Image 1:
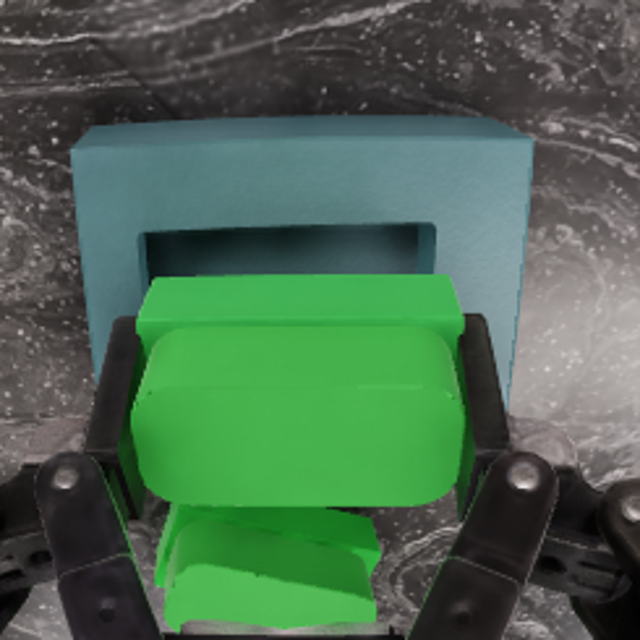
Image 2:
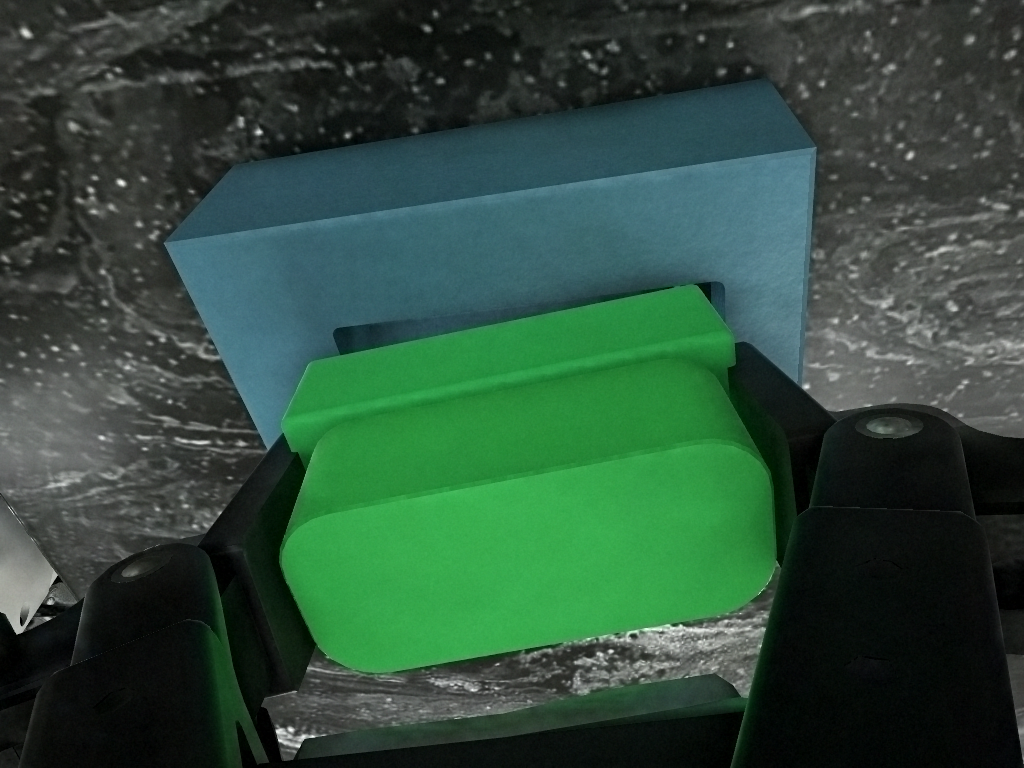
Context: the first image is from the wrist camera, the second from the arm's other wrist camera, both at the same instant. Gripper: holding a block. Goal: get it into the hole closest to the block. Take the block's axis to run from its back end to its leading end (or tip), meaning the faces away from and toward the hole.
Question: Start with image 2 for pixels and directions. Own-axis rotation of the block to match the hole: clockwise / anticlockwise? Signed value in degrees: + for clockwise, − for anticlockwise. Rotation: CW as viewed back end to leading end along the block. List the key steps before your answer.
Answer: Across its leading end, its midline runs from [335, 442] to [707, 369]
Matched to the hole, that would run from [334, 438] to [707, 373]
So it's rolled about 1° anticlockwise
So: +1

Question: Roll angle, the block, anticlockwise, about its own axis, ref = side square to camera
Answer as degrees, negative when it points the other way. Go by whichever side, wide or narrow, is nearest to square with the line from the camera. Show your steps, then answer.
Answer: Across its leading end, its midline runs from [335, 442] to [707, 369]
Square to the camera, that would run from [329, 421] to [707, 390]
So it's rolled about 7° anticlockwise
So: +7

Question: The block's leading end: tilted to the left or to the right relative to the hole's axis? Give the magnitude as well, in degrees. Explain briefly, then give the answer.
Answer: Leading end at [518, 406]
30 mm back along its center line: [528, 522]
If it were straight, that would be at [506, 547]
The difference has a component of 19.5 px to the right
At about 7.49 px/mm, that's 19.5 / 7.49 = 2.6 mm
Its back end leans asin(2.6 / 30) = 5° that way, so its leading end points to the left
So: 5° left

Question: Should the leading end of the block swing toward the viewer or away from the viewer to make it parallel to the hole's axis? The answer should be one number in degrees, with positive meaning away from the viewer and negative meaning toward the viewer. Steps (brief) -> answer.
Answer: If it were straight, the block would be seen about 40° from end-on
It's seen about 31° from end-on
Its back end leans 40 - 31 = 9° toward the viewer, so its leading end points away from the viewer
So: -9

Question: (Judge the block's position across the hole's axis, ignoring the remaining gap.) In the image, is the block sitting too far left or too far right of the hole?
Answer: Left

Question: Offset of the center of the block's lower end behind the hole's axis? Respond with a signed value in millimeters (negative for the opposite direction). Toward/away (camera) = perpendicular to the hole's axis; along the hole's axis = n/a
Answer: -4.3

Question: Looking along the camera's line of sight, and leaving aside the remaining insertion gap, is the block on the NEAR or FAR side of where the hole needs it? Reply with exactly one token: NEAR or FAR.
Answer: NEAR
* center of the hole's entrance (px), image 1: [289, 300]
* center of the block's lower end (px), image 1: [302, 338]
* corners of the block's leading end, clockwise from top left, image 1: [151, 277], [451, 273], [441, 396], [167, 397]
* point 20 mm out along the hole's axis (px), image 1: [297, 334]
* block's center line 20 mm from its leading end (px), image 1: [300, 390]
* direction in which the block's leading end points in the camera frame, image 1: [0.08, -0.57, 0.82]
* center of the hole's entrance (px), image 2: [536, 387]
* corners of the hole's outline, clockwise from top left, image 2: [330, 328], [725, 280], [727, 442], [385, 473]
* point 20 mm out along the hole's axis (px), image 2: [531, 464]
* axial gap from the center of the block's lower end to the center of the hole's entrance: 10.9 mm
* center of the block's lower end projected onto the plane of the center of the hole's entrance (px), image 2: [521, 367]
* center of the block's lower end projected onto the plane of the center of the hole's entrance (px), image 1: [297, 319]

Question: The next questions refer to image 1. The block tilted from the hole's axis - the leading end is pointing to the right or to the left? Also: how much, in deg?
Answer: 8° right

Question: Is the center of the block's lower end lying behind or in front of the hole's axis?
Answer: behind

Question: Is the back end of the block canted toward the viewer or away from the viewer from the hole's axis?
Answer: away

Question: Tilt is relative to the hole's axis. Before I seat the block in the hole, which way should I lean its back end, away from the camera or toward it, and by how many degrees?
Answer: Toward the camera, by 6 degrees.
